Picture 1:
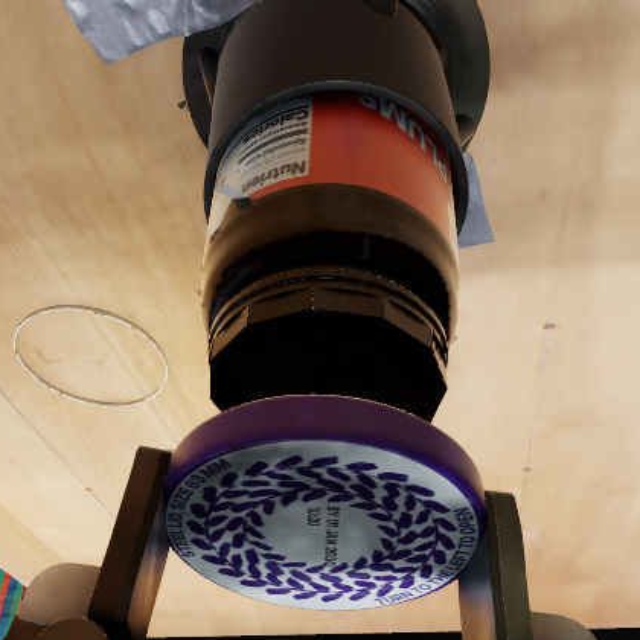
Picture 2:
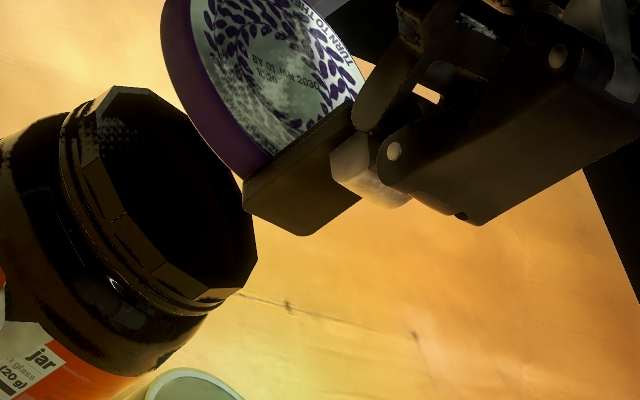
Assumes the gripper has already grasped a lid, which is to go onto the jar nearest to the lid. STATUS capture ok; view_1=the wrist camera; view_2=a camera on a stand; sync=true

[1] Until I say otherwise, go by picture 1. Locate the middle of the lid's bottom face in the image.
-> (324, 499)
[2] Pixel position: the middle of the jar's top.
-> (327, 393)
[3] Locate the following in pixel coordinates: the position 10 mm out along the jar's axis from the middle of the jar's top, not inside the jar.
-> (325, 426)
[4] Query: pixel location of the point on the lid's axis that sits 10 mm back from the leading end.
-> (321, 540)
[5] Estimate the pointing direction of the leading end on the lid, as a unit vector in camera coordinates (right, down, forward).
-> [0.06, -0.79, 0.60]
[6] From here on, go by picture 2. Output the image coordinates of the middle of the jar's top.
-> (178, 185)
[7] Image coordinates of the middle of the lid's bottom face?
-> (259, 96)
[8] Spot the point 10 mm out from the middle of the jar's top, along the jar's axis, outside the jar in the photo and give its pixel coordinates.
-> (207, 165)
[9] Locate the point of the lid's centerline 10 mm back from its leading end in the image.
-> (288, 74)
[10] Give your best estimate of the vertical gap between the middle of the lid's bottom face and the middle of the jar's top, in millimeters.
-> 36 mm
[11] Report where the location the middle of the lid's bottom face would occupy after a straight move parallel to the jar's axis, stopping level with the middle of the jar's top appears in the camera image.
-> (151, 171)
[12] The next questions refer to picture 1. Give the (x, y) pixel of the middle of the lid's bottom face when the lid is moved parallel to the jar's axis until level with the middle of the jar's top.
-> (328, 367)
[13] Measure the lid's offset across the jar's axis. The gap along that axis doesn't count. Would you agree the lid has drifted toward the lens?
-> Yes
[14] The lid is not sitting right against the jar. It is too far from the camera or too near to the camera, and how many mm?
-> Too near to the camera, by 10 mm.
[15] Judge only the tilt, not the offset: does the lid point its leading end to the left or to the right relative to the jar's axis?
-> right
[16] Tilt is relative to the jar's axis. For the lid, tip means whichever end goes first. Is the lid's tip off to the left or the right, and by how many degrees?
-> The right, 2°
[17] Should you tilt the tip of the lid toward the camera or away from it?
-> toward
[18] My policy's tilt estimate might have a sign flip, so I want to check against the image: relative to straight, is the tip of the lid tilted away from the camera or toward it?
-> The tip is tilted away from the camera.
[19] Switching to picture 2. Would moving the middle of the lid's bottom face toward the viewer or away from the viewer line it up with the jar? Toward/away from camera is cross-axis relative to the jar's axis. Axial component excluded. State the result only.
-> away
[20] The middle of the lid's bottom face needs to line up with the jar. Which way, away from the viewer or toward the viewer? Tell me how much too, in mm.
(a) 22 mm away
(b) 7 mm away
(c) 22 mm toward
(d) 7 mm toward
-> b
